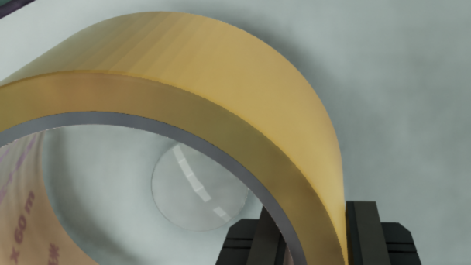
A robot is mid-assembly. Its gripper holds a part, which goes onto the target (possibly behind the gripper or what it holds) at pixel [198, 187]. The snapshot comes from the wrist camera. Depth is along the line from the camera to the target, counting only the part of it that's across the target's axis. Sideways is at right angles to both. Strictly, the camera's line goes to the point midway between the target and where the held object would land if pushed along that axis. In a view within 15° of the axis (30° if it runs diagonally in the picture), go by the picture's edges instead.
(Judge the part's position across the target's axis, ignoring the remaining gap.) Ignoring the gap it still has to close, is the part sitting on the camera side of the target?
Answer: Yes
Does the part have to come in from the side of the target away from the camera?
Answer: No
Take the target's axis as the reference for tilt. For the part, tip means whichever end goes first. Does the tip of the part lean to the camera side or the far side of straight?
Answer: It leans to the camera side, by 12°.
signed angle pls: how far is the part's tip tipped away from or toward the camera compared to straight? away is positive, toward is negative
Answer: -12°
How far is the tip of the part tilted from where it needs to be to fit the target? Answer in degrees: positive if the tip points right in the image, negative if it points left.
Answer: +2°
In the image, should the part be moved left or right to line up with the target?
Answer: Right
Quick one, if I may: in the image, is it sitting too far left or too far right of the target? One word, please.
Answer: left
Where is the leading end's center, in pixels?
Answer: (173, 177)
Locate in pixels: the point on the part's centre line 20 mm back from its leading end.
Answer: (156, 211)
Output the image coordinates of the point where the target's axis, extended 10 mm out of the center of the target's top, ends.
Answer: (196, 197)
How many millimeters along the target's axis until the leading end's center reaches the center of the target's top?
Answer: 10.7 mm
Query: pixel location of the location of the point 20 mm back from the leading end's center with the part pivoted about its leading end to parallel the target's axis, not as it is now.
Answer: (164, 197)
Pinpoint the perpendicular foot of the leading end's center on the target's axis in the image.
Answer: (195, 197)
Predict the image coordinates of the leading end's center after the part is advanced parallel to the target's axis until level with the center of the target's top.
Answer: (177, 168)
